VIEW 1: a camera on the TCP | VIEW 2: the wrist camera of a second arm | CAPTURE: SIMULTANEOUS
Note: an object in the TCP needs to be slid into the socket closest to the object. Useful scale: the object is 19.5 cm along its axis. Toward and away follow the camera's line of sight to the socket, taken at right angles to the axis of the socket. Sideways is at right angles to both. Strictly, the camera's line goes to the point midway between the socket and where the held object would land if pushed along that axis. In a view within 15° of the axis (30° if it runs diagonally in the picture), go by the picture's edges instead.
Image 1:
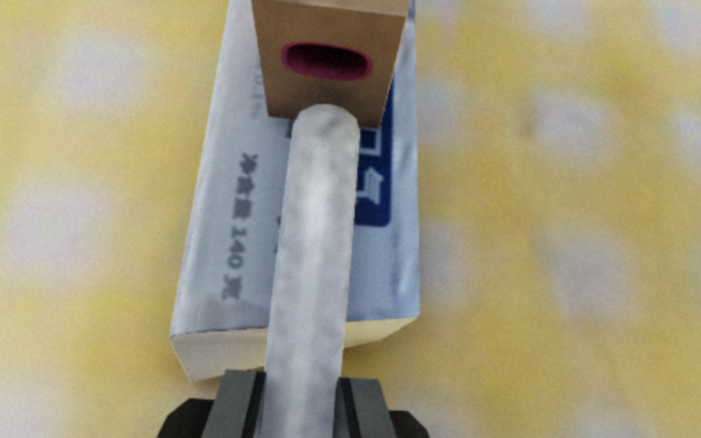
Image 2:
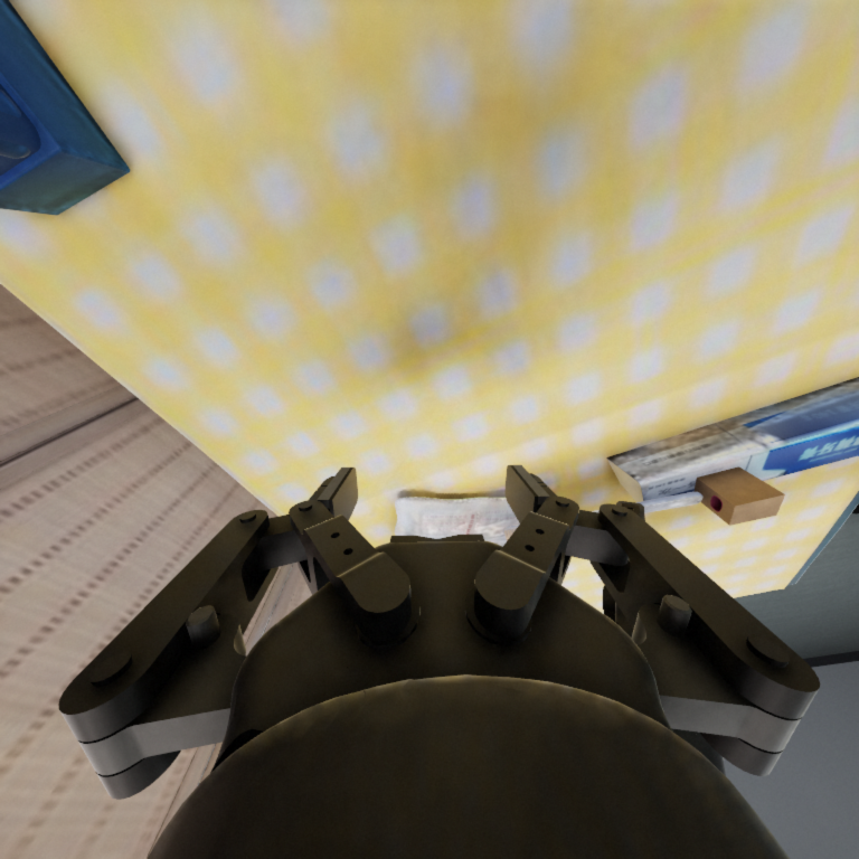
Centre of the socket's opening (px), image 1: (326,62)
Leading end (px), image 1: (329,106)
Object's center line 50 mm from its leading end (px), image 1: (298,345)
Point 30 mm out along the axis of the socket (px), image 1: (309,203)
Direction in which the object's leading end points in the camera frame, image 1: [0.10, -0.96, 0.28]
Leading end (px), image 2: (702,496)
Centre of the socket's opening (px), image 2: (716,503)
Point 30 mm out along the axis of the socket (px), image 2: (680,512)
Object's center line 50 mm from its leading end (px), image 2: (643,506)
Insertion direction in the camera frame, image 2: [0.93, -0.31, -0.18]
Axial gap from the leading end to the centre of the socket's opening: 3 mm
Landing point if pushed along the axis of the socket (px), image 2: (704,496)
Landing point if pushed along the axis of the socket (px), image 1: (331,96)

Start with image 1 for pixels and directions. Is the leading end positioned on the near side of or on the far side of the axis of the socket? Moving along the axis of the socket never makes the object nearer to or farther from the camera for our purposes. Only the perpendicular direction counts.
Far side

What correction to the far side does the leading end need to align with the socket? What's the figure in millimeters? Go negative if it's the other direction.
-11

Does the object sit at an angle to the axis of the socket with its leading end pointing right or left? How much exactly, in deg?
Right, 1°

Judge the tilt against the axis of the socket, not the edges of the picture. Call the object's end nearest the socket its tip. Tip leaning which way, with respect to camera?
Toward the camera.
